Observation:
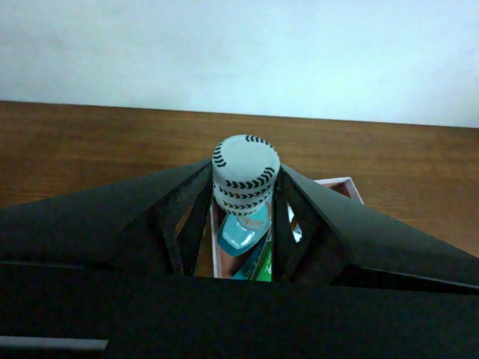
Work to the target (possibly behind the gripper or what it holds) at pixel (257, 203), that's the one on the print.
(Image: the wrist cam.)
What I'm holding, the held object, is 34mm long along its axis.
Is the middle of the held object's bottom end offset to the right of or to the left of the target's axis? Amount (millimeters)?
12.9 mm left
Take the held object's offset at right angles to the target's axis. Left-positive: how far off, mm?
12.9 mm
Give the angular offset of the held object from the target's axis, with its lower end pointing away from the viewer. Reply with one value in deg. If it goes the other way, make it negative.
-9
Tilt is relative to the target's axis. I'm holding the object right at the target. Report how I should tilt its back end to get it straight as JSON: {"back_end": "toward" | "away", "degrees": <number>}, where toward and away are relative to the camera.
{"back_end": "toward", "degrees": 9}
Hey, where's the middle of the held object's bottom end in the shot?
(240, 192)
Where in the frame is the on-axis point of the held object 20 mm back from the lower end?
(243, 174)
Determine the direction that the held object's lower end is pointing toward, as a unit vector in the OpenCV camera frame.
[-0.07, 0.54, 0.84]
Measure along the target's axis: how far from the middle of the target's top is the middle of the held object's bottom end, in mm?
10.6 mm
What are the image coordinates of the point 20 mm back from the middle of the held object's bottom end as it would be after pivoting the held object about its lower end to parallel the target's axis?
(242, 179)
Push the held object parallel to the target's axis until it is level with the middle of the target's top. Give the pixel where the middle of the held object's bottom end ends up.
(239, 197)
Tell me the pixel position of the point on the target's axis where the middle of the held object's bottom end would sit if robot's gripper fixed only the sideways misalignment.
(260, 198)
